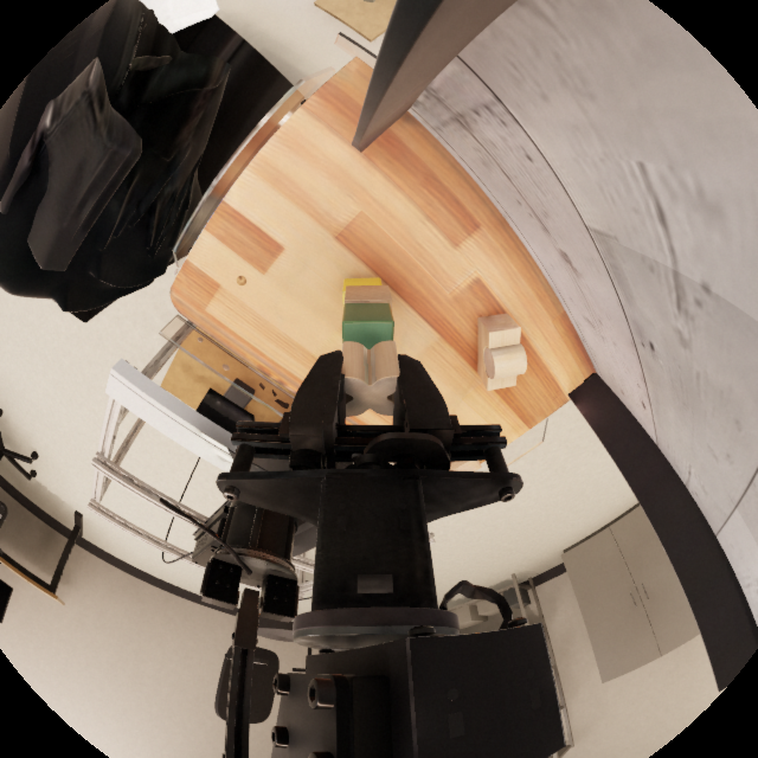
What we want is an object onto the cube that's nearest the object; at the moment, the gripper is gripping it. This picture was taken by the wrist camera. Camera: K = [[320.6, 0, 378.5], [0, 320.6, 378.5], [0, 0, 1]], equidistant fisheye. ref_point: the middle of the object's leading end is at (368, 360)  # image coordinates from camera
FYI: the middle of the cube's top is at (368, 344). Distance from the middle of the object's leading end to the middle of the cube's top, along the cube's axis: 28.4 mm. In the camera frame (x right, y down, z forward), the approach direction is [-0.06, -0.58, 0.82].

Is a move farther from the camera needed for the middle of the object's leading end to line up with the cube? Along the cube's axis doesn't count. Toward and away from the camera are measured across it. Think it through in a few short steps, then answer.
Leading end at (368, 360), cube at (368, 344)
Gap along the axis ≈ 28.4 mm
Pushed straight on, it lands at (367, 333)
Its miss has a component of 11.5 px closer to the camera
Scale that way ≈ 1.58 px/mm
Offset = 11.5 / 1.58 = 7.3 mm
So: yes

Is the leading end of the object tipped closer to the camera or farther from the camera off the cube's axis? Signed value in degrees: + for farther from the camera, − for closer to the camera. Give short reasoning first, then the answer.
If it were straight, the object would be seen about 32° from end-on
It's seen about 40° from end-on
Its tail end leans 40 - 32 = 8° farther from the camera, so its leading end points closer to the camera
So: -8

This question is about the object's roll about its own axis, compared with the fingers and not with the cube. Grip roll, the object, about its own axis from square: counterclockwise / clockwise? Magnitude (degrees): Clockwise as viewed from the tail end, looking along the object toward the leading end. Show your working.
Across its leading end, its midline runs from (342, 361) to (394, 360)
Square in the fingers, that would run from (342, 360) to (394, 361)
So it's rolled about 2° counterclockwise
So: counterclockwise, 2°

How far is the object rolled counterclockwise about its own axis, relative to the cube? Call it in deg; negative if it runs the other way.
1

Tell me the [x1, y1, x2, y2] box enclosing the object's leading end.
[341, 339, 395, 379]

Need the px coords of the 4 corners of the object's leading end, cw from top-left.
(341, 340), (395, 339), (393, 378), (344, 379)

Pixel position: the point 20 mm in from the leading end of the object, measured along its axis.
(369, 390)

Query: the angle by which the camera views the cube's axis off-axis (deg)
29°

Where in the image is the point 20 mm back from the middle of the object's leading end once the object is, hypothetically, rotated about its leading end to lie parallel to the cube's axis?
(370, 385)
